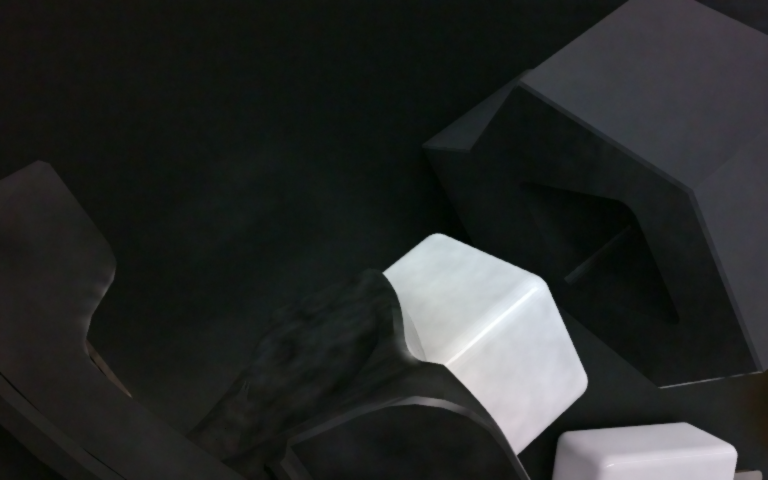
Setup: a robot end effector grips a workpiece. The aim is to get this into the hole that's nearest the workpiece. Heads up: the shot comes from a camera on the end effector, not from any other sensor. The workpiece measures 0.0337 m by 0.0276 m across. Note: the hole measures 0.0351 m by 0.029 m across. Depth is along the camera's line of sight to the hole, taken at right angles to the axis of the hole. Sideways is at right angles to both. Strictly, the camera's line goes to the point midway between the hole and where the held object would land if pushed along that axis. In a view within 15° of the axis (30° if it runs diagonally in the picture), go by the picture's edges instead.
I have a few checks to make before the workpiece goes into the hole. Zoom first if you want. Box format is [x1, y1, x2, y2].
[390, 80, 760, 450]
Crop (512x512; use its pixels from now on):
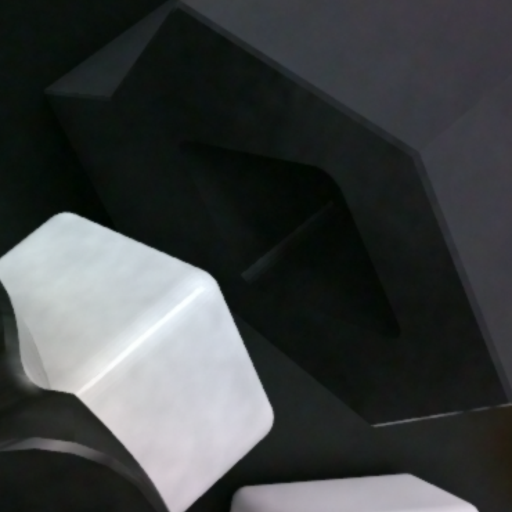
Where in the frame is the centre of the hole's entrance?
(283, 234)
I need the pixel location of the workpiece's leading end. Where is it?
(170, 307)
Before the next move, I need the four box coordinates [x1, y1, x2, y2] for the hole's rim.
[172, 137, 407, 344]
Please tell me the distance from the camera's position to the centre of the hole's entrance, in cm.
17.1 cm
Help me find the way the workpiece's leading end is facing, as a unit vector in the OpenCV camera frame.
[0.76, -0.59, 0.28]
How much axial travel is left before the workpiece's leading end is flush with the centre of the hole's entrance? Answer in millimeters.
22.2 mm
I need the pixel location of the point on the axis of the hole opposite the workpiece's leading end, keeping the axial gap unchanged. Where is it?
(169, 327)
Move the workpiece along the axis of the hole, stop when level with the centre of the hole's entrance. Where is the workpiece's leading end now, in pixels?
(287, 212)
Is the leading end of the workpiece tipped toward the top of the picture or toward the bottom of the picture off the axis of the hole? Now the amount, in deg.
1.3 degrees up
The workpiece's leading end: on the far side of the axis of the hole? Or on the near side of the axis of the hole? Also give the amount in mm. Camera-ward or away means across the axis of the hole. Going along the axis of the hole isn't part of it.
5.6 mm to the near side
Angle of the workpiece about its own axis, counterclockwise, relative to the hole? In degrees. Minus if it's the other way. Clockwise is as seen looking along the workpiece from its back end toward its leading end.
-6.5
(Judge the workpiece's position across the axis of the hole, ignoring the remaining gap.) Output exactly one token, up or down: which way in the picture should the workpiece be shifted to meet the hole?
down
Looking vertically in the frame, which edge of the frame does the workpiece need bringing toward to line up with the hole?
The bottom edge
